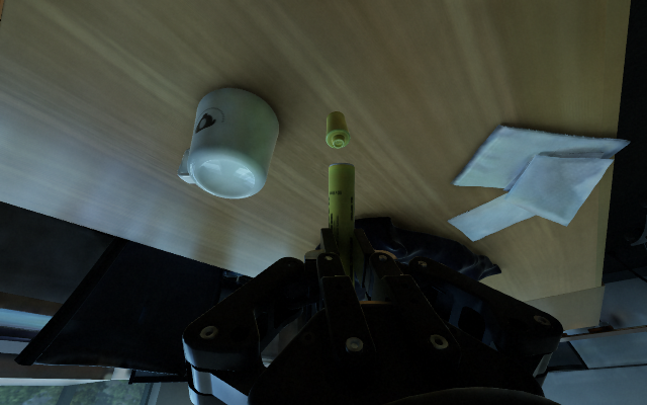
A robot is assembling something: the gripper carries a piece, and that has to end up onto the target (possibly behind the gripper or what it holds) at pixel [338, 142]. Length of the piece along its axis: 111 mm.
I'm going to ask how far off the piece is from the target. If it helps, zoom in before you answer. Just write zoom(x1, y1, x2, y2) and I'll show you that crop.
zoom(290, 120, 400, 230)
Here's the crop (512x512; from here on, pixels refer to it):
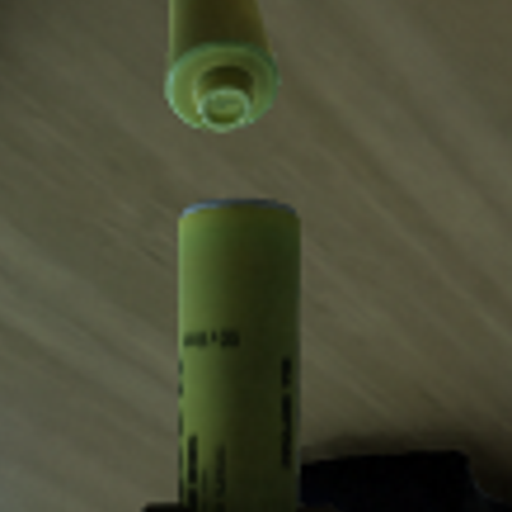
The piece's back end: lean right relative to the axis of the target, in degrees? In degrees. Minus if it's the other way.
-7
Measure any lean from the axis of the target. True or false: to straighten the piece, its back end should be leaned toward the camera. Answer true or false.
true
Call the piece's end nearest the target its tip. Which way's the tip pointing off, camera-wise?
Toward the camera.
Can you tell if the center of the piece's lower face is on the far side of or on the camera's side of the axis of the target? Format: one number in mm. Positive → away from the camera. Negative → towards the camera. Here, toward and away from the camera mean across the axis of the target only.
0.4
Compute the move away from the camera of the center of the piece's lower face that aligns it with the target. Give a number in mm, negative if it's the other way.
-0.4
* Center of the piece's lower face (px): (239, 213)
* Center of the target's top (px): (225, 101)
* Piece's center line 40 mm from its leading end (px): (238, 483)
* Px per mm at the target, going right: 6.2
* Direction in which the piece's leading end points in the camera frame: [0.01, -0.99, 0.13]
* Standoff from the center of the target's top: 24.5 mm
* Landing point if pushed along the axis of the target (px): (225, 103)
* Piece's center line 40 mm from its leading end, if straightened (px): (267, 436)
